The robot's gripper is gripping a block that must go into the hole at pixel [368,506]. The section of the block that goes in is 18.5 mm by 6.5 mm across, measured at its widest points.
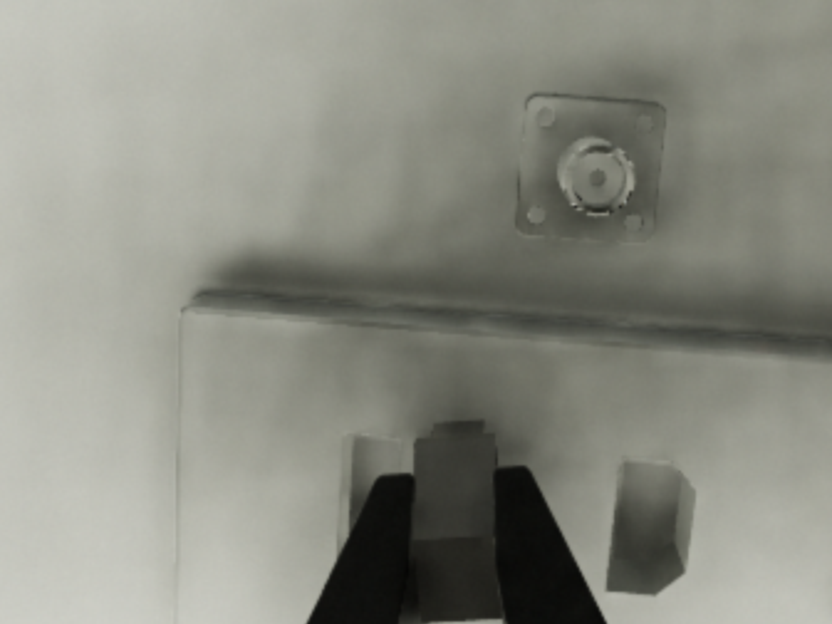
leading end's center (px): [464, 489]
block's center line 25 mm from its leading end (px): [458, 576]
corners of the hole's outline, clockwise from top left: [343, 433], [401, 438], [392, 577], [336, 572]
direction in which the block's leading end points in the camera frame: [0.04, -0.26, 0.97]
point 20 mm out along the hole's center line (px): [346, 569]
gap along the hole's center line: 2.0 mm
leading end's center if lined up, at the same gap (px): [366, 512]
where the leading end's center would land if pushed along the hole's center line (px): [465, 484]
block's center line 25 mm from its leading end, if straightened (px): [455, 570]
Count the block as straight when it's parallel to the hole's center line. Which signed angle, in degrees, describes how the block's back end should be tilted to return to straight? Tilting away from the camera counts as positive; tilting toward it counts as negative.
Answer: -2°
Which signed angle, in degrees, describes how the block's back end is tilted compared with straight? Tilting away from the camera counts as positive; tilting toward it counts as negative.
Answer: +2°
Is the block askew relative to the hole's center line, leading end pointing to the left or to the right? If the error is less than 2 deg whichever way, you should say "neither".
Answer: neither
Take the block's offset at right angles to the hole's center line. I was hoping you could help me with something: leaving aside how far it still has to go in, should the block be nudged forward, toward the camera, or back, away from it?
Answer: back
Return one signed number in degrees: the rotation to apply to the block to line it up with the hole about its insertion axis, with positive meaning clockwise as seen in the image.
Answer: 9
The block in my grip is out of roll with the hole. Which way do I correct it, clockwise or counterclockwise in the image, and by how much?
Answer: Clockwise, by 9°.
